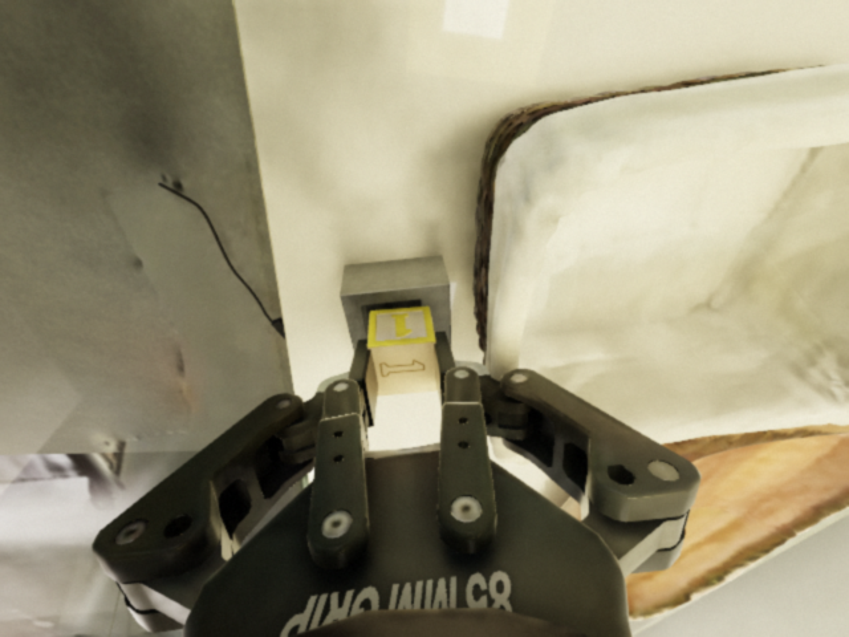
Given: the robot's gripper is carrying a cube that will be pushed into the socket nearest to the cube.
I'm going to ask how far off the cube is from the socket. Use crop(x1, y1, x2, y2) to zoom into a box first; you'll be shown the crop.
crop(310, 260, 450, 400)
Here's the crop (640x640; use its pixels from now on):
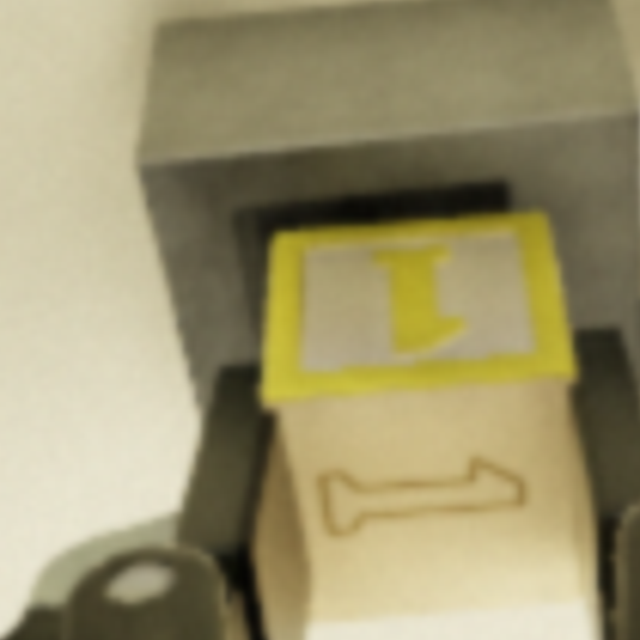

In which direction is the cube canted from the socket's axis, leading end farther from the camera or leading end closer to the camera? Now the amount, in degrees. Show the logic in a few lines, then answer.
Leading end at (419, 331)
30 mm back along its center line: (427, 509)
If it were straight, that would be at (433, 525)
The difference has a component of 15.6 px closer to the camera
At about 7.04 px/mm, that's 15.6 / 7.04 = 2.2 mm
Its rear end leans asin(2.2 / 30) = 4° that way, so its leading end points farther from the camera
Answer: Farther, 4°

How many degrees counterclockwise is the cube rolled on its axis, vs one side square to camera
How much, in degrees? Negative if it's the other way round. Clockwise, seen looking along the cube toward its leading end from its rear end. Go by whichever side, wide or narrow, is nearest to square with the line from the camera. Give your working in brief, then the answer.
Across its leading end, its midline runs from (286, 342) to (551, 321)
Square to the camera, that would run from (286, 337) to (551, 325)
So it's rolled about 2° counterclockwise
Answer: +2

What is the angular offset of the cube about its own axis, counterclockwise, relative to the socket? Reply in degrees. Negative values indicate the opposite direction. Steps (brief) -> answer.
Across its leading end, its midline runs from (286, 342) to (551, 321)
Matched to the socket, that would run from (287, 345) to (551, 318)
So it's rolled about 2° clockwise
Answer: -2

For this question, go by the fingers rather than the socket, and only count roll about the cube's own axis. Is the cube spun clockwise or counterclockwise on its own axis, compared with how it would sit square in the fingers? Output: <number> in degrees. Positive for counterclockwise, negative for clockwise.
-1

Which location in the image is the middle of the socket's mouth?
(387, 305)

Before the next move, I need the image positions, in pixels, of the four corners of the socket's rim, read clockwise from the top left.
(227, 208), (513, 178), (530, 392), (273, 420)

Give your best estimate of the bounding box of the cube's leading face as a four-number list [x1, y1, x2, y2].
[269, 207, 556, 446]

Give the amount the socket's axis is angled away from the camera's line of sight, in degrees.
39°

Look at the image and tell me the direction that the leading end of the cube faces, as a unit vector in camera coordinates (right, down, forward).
[-0.08, -0.55, 0.83]

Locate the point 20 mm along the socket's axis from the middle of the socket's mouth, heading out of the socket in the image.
(393, 425)

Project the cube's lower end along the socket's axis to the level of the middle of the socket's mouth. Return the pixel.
(418, 315)
